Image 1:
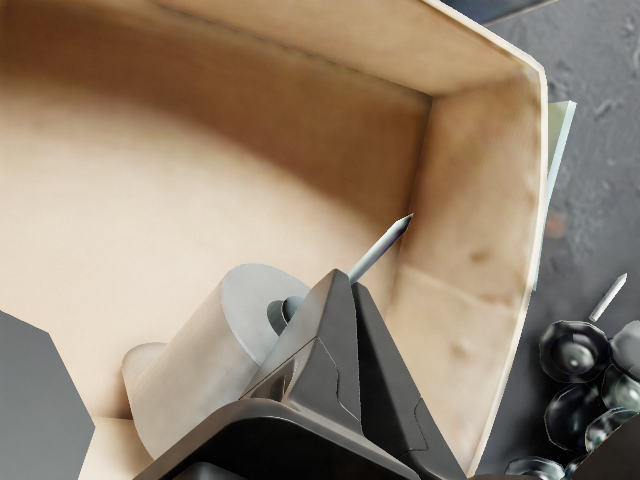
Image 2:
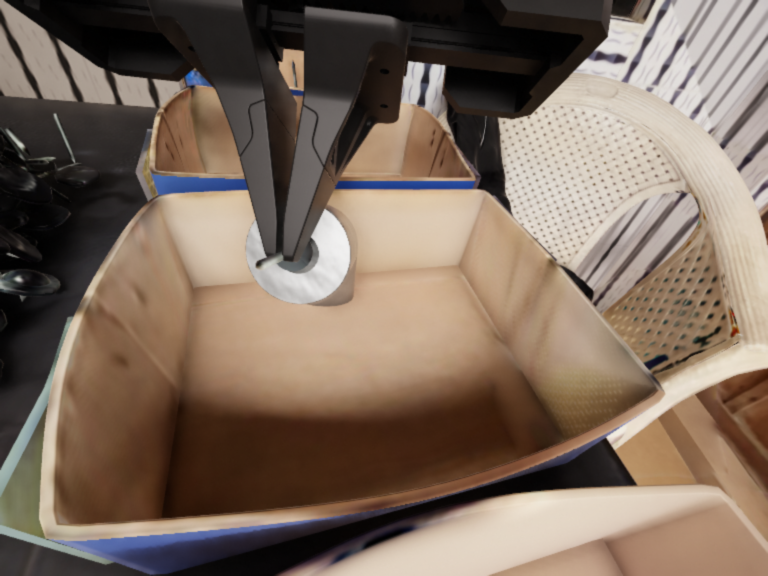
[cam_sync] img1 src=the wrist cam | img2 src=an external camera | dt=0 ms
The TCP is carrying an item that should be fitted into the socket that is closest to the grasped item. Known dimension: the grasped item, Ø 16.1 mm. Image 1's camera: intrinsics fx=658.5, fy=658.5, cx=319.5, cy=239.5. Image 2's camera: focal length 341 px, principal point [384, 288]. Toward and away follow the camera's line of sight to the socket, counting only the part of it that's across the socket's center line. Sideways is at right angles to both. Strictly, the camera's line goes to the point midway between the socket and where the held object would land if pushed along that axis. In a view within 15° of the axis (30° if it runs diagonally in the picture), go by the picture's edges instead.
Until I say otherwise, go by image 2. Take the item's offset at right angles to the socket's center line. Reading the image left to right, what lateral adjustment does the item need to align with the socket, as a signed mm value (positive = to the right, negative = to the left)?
+1.3 mm

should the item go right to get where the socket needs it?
yes

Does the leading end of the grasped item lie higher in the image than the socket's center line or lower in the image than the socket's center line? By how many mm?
Higher, 1.2 mm

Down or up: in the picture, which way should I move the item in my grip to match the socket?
down

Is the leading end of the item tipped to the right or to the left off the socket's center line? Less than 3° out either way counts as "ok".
ok
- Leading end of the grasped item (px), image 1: [305, 324]
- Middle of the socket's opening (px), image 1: [294, 326]
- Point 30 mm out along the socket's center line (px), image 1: [369, 247]
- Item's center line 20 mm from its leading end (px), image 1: [354, 272]
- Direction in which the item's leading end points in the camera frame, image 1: [-0.61, 0.68, 0.40]
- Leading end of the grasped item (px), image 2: [293, 251]
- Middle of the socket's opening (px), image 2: [298, 253]
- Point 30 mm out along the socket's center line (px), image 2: [276, 263]
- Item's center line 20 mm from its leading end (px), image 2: [278, 257]
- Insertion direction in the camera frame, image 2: [-0.01, -0.21, 0.98]
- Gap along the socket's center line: 2.7 mm
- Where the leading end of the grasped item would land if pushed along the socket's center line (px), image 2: [294, 250]
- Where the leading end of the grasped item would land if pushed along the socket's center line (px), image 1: [298, 331]

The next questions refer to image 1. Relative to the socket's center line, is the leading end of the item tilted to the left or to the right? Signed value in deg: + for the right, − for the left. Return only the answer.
0
